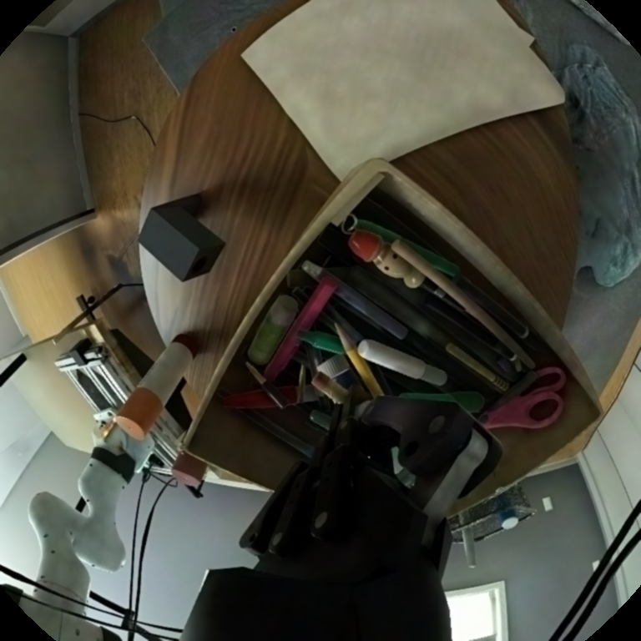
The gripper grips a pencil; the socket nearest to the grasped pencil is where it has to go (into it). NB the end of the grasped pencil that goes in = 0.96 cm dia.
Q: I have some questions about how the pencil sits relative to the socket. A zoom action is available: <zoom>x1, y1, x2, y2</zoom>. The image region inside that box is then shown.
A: <zoom>140, 210, 410, 480</zoom>
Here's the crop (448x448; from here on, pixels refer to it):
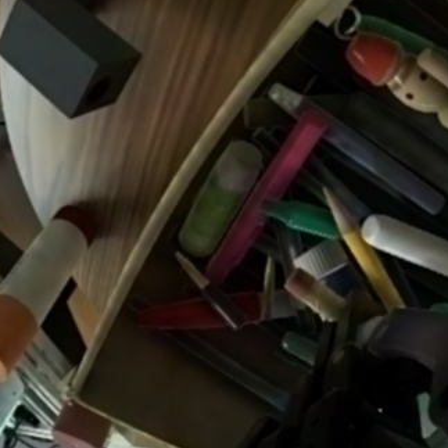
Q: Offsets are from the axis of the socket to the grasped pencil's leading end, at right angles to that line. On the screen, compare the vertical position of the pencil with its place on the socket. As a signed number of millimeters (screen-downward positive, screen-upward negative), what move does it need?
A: -7 mm
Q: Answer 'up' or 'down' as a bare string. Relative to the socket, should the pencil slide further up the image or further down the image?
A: up
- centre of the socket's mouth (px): (98, 91)
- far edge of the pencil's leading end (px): (289, 275)
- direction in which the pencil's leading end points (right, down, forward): [-0.78, -0.62, -0.09]
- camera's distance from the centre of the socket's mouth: 16.2 cm
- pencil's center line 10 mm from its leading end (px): (313, 293)
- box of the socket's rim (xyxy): [86, 77, 109, 104]
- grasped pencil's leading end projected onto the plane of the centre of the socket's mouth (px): (95, 117)
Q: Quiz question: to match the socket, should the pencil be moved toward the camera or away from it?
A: Toward it
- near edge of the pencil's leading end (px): (293, 278)
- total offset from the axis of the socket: 16 mm
